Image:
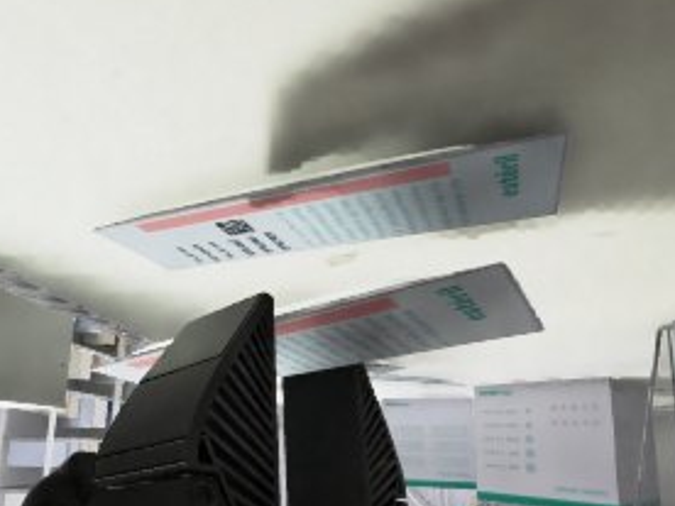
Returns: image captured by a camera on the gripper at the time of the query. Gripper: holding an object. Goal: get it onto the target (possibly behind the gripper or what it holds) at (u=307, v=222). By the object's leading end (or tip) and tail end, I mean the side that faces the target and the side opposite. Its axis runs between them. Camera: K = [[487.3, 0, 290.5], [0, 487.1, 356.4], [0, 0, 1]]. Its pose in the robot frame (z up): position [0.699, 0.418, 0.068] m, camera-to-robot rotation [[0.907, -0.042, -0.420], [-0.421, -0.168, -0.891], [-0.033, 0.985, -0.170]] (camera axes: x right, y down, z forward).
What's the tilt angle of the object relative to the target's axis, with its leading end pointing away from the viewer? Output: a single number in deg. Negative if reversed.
9.0
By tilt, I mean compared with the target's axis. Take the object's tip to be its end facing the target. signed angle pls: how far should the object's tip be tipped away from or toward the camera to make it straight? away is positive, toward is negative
-9.0°
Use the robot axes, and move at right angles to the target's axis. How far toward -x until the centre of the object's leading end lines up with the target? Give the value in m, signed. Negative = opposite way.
-0.008
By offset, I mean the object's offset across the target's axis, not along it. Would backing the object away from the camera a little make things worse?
Yes
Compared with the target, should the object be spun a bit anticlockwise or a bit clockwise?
clockwise
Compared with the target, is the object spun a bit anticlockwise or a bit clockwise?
anticlockwise
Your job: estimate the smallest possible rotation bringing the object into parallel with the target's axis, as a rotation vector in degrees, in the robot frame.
[8, -4, 0]
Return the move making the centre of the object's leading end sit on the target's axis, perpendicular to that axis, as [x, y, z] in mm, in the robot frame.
[7.6, 2.0, 0.0]
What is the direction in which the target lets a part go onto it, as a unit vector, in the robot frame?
[0.00, 0.00, -1.00]
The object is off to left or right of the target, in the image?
Left
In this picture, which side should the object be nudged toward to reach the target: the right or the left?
It should be nudged toward the right.
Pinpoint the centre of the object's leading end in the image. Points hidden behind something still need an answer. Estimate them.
(281, 326)
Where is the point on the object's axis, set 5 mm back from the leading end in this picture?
(281, 343)
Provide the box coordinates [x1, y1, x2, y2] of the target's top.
[88, 129, 573, 271]
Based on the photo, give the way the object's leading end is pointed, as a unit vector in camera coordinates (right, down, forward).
[0.03, -0.95, 0.32]
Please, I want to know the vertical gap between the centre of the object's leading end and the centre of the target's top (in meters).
0.028 m
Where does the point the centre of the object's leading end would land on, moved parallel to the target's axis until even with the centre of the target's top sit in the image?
(285, 229)
